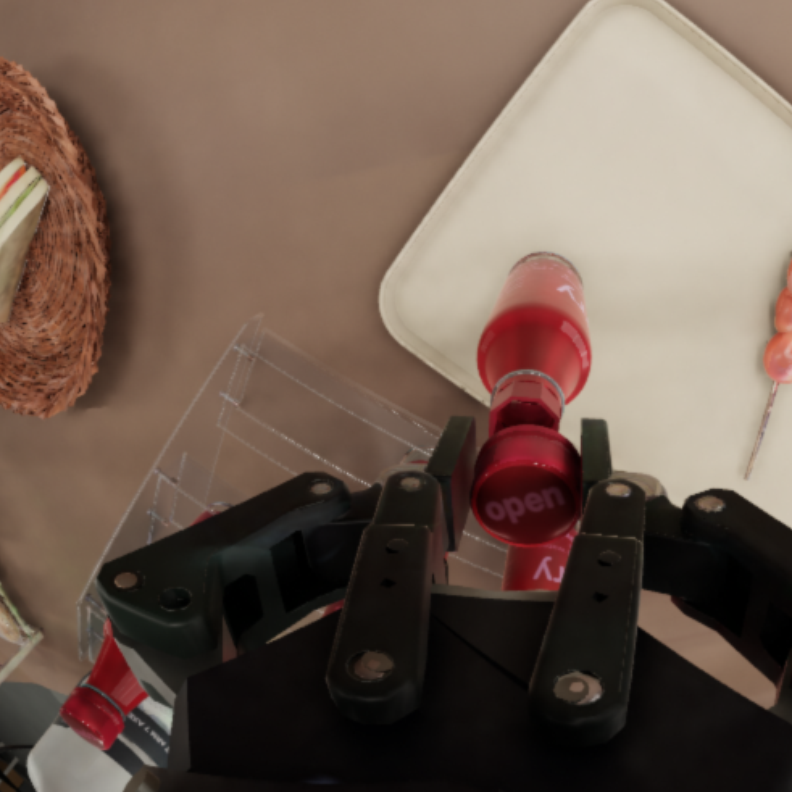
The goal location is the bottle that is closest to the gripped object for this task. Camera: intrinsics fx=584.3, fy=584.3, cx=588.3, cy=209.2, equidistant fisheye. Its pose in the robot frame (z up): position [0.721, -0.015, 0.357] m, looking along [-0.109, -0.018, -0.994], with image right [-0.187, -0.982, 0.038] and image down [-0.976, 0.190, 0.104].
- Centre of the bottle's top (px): x=523, y=428
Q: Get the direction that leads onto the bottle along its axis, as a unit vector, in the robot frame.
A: [0.00, 0.00, -1.00]
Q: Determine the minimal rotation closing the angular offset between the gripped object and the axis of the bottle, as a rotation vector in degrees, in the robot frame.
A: [0, -1, 0]
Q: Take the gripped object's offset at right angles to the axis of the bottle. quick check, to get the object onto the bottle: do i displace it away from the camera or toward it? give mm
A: away from the camera, 3 mm
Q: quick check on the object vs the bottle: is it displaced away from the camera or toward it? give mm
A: toward the camera, 3 mm
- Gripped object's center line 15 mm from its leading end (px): x=526, y=501
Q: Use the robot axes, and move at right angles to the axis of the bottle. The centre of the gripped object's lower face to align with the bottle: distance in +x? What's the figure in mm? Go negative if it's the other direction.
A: -2
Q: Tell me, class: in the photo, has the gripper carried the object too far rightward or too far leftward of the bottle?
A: It has carried it too far rightward.
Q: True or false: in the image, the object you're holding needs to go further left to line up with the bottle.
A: True
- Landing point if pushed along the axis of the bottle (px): x=534, y=421
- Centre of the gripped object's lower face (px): x=529, y=471
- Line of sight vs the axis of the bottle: 28 degrees
